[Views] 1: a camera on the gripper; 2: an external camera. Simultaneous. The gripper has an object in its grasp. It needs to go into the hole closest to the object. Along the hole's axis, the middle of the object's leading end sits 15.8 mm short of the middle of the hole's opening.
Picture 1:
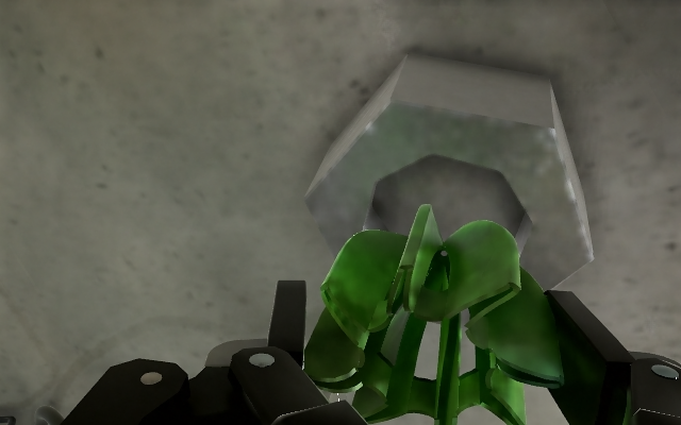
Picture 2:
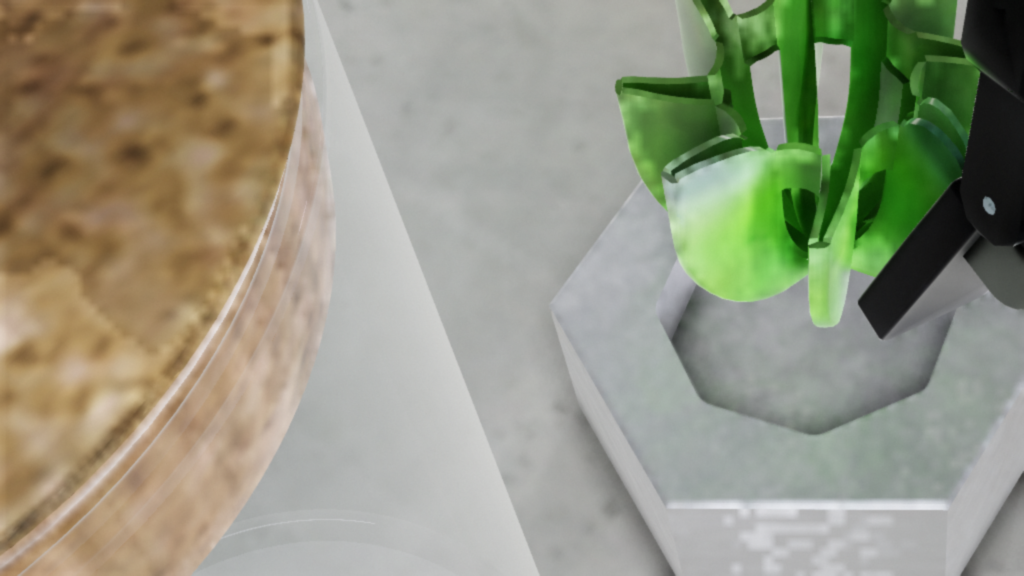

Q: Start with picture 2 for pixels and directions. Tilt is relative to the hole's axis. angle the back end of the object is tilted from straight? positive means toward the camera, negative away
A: -2°
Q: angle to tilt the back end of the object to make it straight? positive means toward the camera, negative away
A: +2°
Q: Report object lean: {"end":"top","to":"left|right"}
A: {"end":"top","to":"right"}
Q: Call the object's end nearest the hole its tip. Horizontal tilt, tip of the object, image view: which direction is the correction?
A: Right
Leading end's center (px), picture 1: (444, 253)
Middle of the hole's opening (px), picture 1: (444, 229)
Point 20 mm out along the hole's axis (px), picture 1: (438, 268)
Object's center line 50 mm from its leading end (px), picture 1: (423, 376)
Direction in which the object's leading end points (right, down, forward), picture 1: [0.23, -0.50, 0.84]
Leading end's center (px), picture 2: (818, 248)
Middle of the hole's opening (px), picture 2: (807, 299)
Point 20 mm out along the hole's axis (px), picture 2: (801, 238)
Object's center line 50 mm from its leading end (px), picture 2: (815, 57)
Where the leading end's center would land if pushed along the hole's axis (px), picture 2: (822, 297)
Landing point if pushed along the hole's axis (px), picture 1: (448, 223)
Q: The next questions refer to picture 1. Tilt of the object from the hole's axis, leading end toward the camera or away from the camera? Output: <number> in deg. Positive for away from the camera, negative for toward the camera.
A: 2
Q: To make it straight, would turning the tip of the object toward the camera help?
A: Yes
